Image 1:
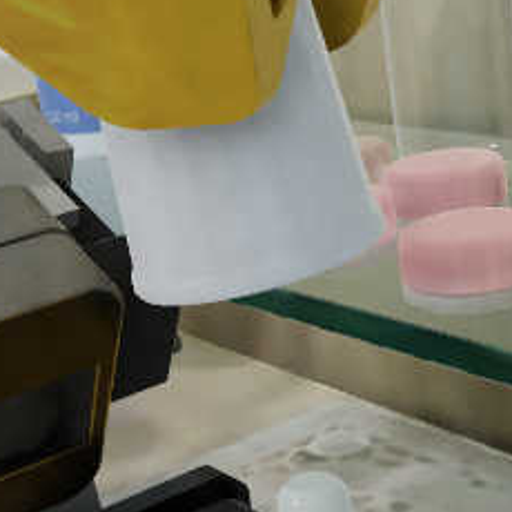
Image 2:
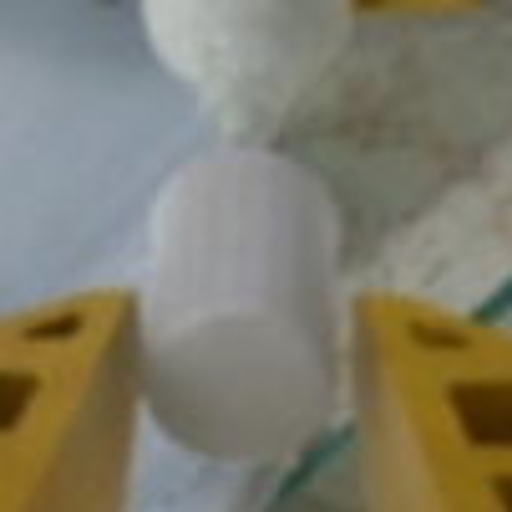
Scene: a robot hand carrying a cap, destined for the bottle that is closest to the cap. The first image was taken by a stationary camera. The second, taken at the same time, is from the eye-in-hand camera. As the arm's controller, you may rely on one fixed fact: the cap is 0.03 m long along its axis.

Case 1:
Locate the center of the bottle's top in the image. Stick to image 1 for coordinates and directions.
[310, 481]
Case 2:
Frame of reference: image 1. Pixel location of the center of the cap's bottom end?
[261, 260]
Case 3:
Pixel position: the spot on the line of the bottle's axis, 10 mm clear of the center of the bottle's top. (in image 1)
[296, 389]
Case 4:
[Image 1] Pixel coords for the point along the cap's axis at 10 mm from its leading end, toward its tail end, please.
[233, 159]
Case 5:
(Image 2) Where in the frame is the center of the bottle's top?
[245, 141]
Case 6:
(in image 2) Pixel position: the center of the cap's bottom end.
[244, 228]
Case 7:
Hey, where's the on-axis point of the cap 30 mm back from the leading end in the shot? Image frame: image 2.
[239, 393]
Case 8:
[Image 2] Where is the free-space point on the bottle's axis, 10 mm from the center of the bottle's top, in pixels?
[244, 179]
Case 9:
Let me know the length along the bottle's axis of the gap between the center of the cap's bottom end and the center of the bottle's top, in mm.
23.3 mm
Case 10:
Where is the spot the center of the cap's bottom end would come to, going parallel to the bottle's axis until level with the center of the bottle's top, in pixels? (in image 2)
[247, 132]
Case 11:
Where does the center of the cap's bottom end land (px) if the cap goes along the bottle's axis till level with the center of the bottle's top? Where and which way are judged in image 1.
[295, 479]
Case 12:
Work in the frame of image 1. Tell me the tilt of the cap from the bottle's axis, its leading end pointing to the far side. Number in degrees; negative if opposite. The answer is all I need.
-3
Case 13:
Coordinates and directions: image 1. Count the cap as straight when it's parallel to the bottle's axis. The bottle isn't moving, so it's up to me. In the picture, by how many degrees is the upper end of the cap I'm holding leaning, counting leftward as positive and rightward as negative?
6°
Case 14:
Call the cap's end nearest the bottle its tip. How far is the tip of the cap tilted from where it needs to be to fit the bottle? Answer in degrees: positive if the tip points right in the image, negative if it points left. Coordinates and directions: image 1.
+6°
